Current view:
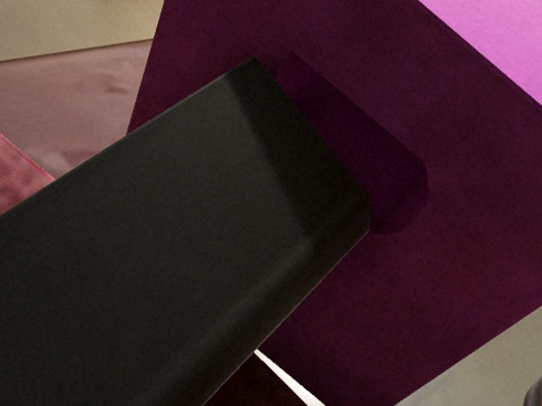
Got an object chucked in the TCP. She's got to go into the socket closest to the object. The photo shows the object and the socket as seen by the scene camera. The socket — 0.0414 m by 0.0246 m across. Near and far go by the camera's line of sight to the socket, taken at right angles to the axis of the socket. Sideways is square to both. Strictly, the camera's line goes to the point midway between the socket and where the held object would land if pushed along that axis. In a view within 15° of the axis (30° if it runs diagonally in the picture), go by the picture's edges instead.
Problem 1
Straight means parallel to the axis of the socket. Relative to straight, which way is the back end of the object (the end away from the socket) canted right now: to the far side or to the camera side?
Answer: Far side
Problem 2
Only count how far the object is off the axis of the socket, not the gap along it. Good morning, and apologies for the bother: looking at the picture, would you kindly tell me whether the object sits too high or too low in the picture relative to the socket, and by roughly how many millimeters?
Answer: Too high, by 5 mm
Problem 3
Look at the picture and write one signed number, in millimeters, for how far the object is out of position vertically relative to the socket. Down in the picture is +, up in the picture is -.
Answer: -5 mm
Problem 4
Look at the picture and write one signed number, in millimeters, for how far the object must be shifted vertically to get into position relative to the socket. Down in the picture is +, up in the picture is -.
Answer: +5 mm
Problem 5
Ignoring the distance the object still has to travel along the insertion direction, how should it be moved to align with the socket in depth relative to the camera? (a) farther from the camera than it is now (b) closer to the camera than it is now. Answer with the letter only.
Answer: b
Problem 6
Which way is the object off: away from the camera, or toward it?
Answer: away
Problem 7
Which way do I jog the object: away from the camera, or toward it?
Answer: toward
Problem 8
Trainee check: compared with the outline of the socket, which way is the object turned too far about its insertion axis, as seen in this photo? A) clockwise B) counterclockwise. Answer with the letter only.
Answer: A
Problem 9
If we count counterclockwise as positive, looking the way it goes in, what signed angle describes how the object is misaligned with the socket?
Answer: -15°
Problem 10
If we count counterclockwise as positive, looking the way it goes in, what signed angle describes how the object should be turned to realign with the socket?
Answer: 15°
